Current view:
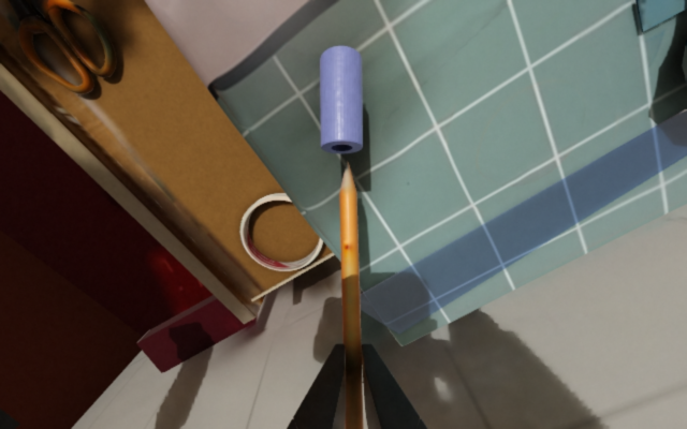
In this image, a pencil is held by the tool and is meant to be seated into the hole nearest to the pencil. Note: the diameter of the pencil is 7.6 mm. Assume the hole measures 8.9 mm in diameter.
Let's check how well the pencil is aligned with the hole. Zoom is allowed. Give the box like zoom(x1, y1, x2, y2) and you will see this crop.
zoom(300, 120, 410, 230)
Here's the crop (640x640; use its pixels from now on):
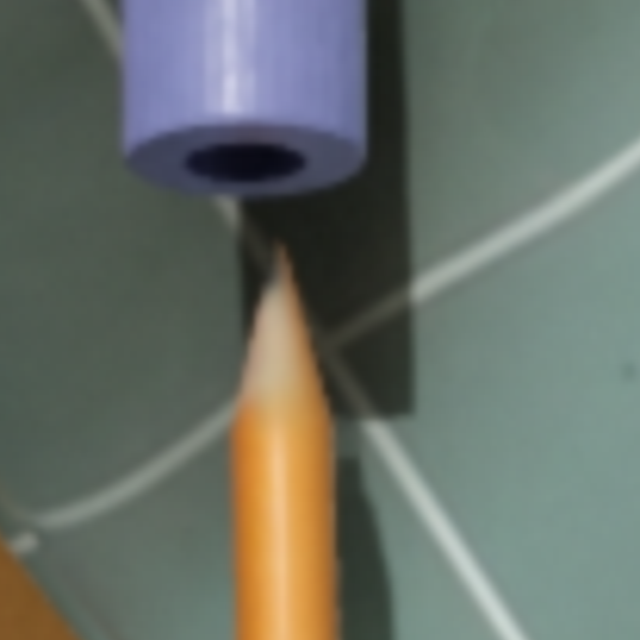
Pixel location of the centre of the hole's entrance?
[245, 163]
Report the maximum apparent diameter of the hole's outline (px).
123 px
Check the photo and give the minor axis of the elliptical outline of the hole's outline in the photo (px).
38 px
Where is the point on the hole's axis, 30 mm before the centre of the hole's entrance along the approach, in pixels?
[249, 585]
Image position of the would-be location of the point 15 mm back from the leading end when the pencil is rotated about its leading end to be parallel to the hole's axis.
[279, 438]
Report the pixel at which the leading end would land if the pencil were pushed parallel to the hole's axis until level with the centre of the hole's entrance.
[276, 187]
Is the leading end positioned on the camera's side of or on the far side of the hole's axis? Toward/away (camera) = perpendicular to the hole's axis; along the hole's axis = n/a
far side
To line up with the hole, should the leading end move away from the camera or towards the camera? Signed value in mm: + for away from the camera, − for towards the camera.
-6.0
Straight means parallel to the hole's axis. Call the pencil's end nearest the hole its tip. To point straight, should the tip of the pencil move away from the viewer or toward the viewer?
toward
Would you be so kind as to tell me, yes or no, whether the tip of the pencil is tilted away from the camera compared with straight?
Yes
